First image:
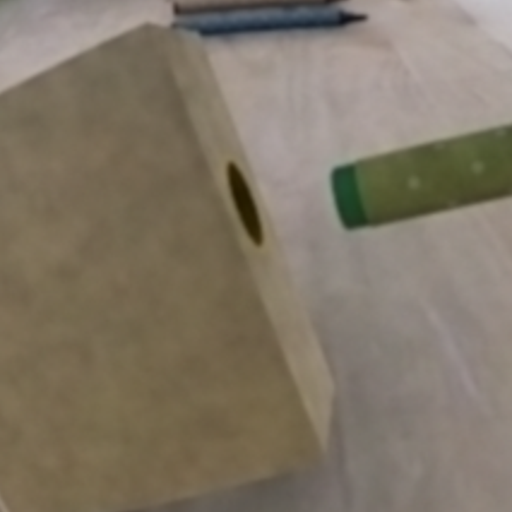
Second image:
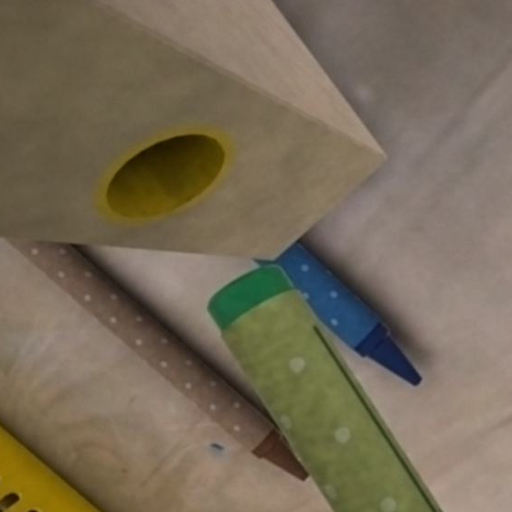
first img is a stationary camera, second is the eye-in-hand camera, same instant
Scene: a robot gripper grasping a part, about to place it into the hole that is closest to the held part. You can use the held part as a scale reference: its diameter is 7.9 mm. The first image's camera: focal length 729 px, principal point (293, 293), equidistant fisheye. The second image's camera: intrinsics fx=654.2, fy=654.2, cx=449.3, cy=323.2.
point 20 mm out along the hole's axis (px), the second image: (295, 363)
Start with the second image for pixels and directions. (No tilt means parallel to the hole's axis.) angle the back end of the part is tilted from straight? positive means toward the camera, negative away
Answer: -6°
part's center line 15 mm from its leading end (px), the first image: (467, 170)
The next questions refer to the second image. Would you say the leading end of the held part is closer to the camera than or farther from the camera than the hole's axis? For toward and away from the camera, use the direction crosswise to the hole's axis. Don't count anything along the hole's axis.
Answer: farther
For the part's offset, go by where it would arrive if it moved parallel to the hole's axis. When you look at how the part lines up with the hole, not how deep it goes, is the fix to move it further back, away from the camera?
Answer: No
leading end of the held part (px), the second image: (242, 286)
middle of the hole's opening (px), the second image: (168, 177)
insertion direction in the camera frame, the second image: [-0.58, -0.80, 0.13]
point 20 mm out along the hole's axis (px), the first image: (407, 147)
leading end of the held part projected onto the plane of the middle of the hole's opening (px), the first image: (252, 230)
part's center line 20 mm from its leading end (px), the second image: (363, 472)
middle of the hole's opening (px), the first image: (245, 204)
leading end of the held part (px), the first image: (338, 199)
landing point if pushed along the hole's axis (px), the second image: (179, 194)
